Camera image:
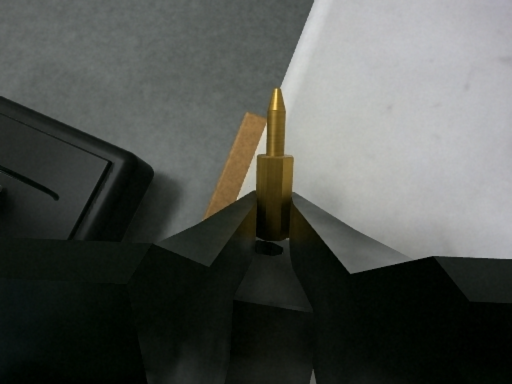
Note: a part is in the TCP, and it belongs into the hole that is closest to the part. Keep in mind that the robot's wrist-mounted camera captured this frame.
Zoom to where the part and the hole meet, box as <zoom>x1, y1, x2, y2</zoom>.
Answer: <zoom>150, 110, 370, 330</zoom>
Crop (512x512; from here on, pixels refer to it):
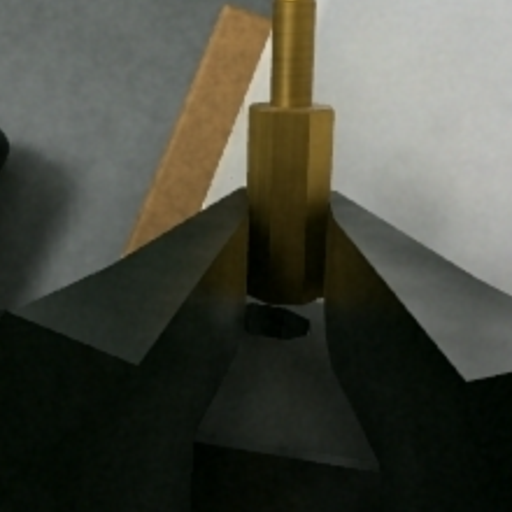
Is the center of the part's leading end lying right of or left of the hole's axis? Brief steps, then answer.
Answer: Leading end at [284, 290], hole at [268, 320]
Gap along the axis ≈ 5.2 mm
Pushed straight in, it lands at [279, 322]
Its miss has a component of 10.7 px right
Scale that way ≈ 6.54 px/mm
Offset = 10.7 / 6.54 = 1.6 mm
So: right
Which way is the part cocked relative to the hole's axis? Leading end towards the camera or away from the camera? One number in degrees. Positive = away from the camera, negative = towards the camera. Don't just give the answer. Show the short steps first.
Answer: If it were straight, the part would be seen about 71° from end-on
It's seen about 69° from end-on
Its back end leans 71 - 69 = 2° towards the camera, so its leading end points away from the camera
So: 2
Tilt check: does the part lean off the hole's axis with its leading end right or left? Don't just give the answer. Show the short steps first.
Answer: Leading end at [284, 290]
30 mm back along its center line: [291, 91]
If it were straight, that would be at [319, 93]
The difference has a component of 27.4 px left
At about 7.03 px/mm, that's 27.4 / 7.03 = 3.9 mm
Its back end leans asin(3.9 / 30) = 7° that way, so its leading end points right
So: right
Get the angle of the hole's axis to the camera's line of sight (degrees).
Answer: 69°
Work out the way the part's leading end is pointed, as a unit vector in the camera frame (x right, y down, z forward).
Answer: [-0.02, 0.97, 0.23]
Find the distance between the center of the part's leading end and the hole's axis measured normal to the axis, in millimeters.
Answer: 1.7 mm
